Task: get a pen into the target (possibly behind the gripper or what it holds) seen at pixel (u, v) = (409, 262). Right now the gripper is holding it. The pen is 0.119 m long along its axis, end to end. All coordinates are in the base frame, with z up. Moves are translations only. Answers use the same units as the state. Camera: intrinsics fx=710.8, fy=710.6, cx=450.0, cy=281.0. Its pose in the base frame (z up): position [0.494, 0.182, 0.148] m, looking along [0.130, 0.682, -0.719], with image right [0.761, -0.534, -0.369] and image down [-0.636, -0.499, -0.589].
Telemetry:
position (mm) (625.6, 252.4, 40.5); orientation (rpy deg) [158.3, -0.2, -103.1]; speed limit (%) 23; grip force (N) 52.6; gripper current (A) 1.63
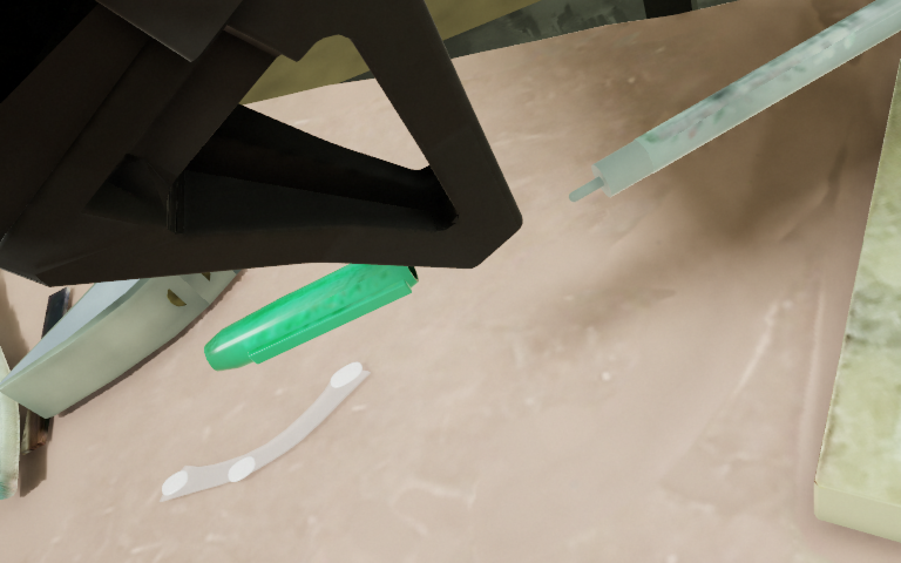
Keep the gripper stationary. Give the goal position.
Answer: (625.6, 252.4, 40.5)
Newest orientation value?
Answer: [158.3, -0.2, -103.1]
